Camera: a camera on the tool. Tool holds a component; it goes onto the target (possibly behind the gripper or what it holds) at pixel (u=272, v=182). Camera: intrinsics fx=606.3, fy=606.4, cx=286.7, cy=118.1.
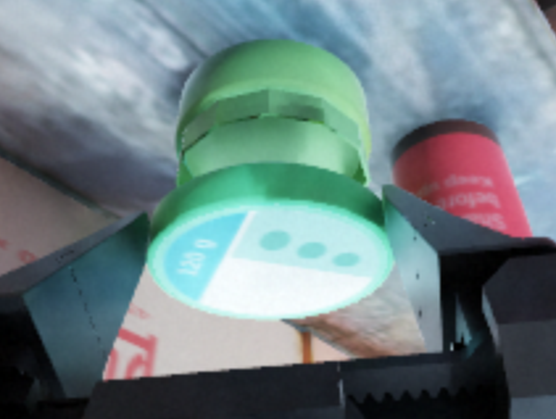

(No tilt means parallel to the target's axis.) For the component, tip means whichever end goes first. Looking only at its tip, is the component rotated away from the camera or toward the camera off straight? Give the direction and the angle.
Toward the camera, 3°
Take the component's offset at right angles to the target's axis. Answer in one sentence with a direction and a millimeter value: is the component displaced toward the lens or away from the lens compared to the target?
It is displaced 8.2 mm toward the lens.
